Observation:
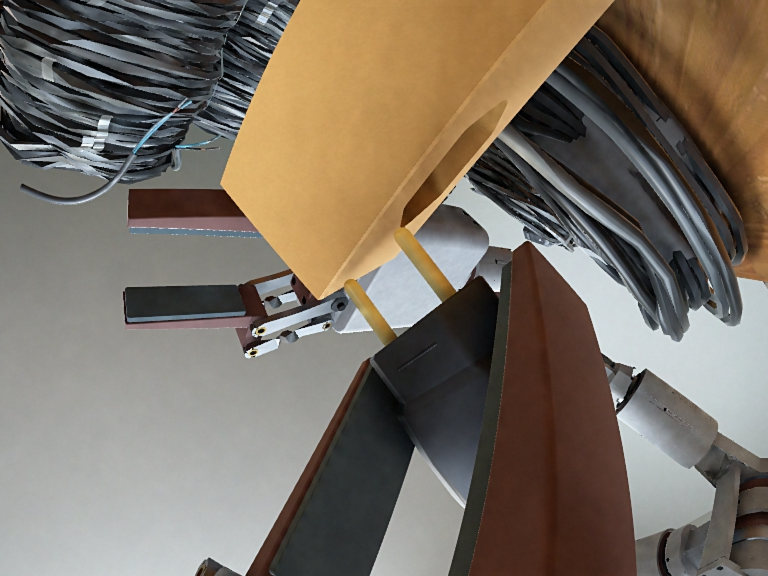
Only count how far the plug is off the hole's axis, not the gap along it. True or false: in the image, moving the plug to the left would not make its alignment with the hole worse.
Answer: False

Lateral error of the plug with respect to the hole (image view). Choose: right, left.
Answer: Left

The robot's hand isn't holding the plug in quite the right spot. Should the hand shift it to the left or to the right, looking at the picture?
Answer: It should shift it to the right.

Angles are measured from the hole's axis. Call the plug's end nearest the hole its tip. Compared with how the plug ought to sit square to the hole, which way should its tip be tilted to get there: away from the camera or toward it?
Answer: Toward it

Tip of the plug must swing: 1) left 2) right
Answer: 1
